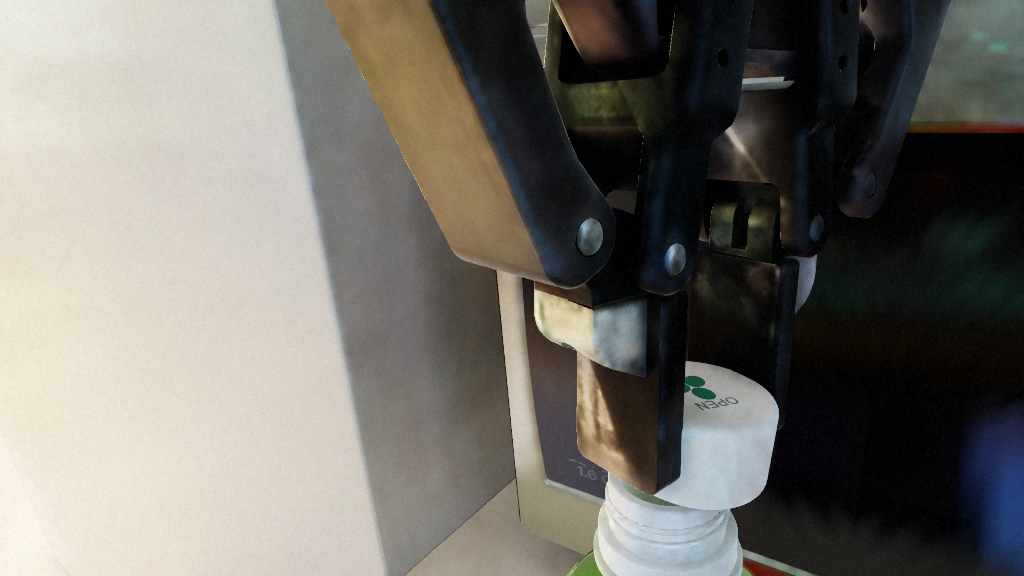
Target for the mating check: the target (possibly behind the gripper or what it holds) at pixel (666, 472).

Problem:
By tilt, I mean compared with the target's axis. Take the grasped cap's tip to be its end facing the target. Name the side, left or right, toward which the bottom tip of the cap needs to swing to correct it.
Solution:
right
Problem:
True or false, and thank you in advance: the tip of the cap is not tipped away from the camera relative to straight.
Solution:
True
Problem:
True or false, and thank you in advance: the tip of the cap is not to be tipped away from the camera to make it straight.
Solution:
False
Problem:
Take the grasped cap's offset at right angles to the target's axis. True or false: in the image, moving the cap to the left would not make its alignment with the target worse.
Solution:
True
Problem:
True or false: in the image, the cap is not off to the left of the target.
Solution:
True
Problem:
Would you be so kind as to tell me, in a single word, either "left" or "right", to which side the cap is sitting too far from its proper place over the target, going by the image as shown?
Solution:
right
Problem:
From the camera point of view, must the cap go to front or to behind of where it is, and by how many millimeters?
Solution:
To behind, 1.5 mm
